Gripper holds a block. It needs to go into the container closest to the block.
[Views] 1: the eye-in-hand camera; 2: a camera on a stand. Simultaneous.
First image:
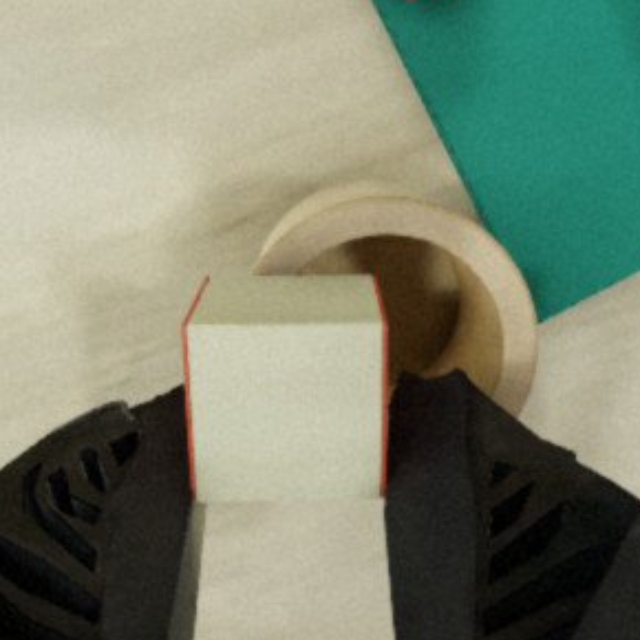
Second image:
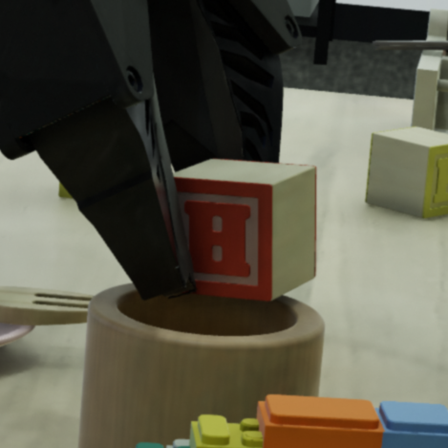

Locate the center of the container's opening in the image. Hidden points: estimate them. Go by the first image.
(386,352)

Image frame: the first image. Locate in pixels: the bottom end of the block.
(292,351)

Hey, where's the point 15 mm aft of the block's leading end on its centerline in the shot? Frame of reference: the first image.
(290,381)

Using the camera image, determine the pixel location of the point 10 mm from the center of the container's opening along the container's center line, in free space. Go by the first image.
(391,366)

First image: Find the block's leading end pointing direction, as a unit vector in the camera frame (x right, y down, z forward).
[-0.04, -0.29, 0.96]

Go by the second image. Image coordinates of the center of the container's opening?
(207,309)

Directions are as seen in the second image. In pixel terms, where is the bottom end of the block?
(240,284)

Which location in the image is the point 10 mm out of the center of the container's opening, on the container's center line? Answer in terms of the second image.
(210,270)

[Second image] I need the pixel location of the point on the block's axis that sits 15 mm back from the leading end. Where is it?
(240,225)

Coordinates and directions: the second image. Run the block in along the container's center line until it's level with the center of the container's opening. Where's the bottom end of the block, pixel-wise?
(239,296)

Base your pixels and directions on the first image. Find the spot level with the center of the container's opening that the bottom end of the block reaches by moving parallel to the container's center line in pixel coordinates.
(293,347)

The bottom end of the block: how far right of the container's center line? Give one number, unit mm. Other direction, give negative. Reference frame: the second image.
+7.7

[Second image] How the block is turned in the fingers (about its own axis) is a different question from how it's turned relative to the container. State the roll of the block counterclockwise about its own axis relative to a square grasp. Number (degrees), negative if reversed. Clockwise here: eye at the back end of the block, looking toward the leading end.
-1

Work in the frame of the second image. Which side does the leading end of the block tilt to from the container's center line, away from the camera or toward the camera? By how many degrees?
2° toward

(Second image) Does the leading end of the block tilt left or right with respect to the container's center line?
Right

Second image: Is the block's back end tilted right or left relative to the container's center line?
Left

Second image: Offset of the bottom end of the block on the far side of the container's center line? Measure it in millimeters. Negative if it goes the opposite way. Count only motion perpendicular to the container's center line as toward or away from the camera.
+15.7
